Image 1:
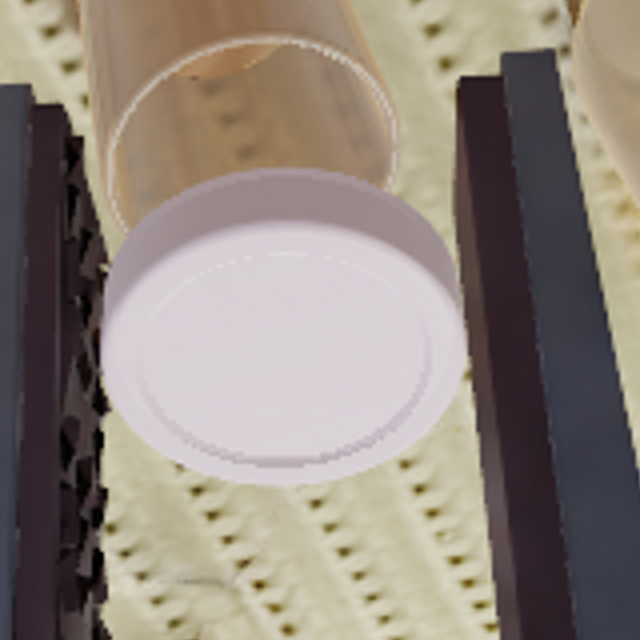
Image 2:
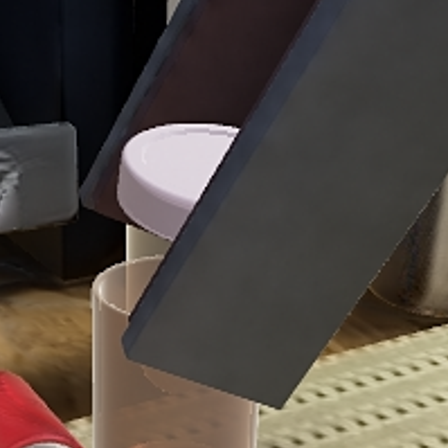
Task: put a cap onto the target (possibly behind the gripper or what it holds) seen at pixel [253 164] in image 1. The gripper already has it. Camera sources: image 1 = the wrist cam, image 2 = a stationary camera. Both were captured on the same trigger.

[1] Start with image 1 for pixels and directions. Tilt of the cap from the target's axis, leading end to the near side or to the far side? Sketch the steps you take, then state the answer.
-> Leading end at (281,303)
10 mm back along its center line: (283,415)
If it were straight, that would be at (309,404)
The difference has a component of 6.1 px to the far side
At about 12.2 px/mm, that's 6.1 / 12.2 = 0.5 mm
Its tail end leans asin(0.5 / 10) = 3° that way, so its leading end points to the near side
=> near side

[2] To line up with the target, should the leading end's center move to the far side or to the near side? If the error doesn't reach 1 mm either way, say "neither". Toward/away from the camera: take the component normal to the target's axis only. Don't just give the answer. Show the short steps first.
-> Image 1: leading end at (281,303), target at (253,164)
Image 2: leading end at (214,204), target at (178,286)
Let g be the gap along the axis, d the offset away from image 1's camera, and s the offset to the right in image 1
s ≈ -0.7 mm
In image 1 it looks 9.3 mm out along the axis: 0.57 g + 0.82 d = 9.3
In image 2 it looks 9.9 mm out along the axis: 0.92 g + 0.14 d + 0.37 s = 9.9
Solving: g = 10.4 mm, d = 4.1 mm
=> near side
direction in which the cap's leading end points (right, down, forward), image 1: [-0.01, -0.58, 0.82]
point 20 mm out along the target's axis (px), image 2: (182,128)
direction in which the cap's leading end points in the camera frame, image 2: [-0.12, 0.88, 0.45]
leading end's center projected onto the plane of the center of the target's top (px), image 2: (211,284)
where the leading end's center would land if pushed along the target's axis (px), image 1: (257,212)
